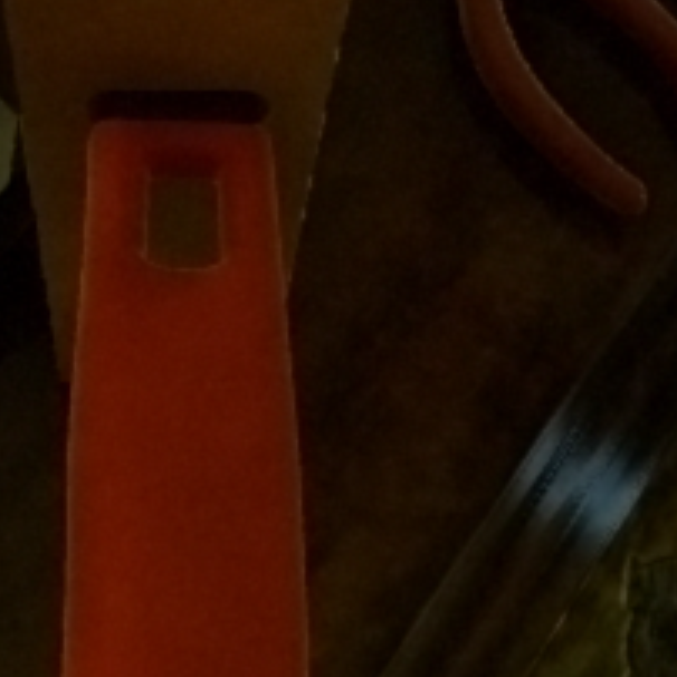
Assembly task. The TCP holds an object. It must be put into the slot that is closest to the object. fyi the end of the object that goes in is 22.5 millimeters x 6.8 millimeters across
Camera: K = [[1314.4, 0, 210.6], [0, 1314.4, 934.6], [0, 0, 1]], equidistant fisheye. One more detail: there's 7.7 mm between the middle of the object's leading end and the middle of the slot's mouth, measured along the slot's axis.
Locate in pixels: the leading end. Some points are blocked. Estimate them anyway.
(180,133)

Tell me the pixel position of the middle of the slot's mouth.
(178,108)

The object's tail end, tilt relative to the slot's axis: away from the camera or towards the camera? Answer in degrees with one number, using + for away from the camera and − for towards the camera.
-22

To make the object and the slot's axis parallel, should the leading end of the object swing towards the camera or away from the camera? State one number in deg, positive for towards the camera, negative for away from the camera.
22

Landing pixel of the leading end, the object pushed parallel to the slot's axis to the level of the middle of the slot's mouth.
(179,88)

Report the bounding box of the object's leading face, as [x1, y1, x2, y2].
[91, 113, 268, 154]

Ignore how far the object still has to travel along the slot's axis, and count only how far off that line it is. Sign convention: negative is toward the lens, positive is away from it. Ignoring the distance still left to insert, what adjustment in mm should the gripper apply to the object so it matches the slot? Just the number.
4

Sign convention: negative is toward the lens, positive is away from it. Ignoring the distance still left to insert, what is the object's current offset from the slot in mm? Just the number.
-4

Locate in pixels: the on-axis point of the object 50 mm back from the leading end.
(186,394)

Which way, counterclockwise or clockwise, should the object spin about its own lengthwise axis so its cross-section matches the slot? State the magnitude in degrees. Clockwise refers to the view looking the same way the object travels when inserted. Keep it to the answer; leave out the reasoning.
Counterclockwise, 2°

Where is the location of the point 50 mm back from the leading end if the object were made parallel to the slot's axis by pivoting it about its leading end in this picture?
(187,493)
